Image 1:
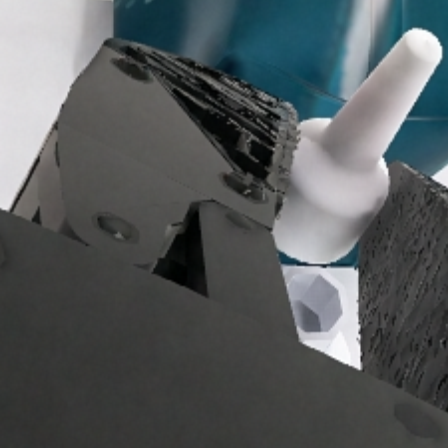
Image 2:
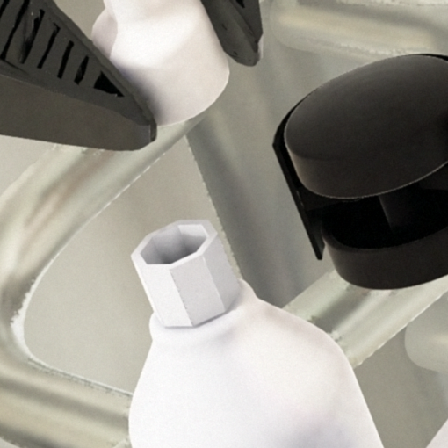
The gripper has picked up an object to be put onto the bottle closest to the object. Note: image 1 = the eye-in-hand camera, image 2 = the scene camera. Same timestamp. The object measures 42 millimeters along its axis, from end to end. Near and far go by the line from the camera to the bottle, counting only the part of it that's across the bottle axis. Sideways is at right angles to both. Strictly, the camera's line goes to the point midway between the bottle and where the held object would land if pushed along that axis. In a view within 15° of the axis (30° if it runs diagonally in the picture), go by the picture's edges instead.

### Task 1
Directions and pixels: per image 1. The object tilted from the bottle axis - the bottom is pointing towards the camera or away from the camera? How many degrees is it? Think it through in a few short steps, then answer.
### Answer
If it were straight, the object would be seen about 35° from end-on
It's seen about 45° from end-on
Its back end leans 45 - 35 = 10° away from the camera, so its bottom points towards the camera
Final answer: towards, 10°

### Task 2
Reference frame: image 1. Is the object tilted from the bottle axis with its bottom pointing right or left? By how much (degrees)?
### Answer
left, 2°

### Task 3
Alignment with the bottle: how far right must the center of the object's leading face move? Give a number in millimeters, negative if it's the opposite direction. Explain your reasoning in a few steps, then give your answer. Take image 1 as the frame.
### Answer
Bottom at (301, 215), bottle at (312, 302)
Gap along the axis ≈ 23.6 mm
Pushed straight on, it lands at (260, 280)
Its miss has a component of 55.4 px left
Scale that way ≈ 5.62 px/mm
Offset = 55.4 / 5.62 = 9.9 mm
Final answer: 9.9
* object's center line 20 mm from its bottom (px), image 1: (356, 139)
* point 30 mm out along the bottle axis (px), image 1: (371, 221)
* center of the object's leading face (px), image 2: (172, 89)
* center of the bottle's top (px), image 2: (173, 244)
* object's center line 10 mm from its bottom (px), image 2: (153, 42)
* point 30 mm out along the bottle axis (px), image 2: (108, 88)
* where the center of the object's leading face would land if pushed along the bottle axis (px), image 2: (222, 211)

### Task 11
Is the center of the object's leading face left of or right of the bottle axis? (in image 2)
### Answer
right

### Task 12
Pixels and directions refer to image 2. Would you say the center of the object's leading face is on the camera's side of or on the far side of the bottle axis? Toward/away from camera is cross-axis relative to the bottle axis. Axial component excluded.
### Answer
far side

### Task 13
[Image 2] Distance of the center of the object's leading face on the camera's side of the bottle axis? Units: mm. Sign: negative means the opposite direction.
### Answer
-4.2
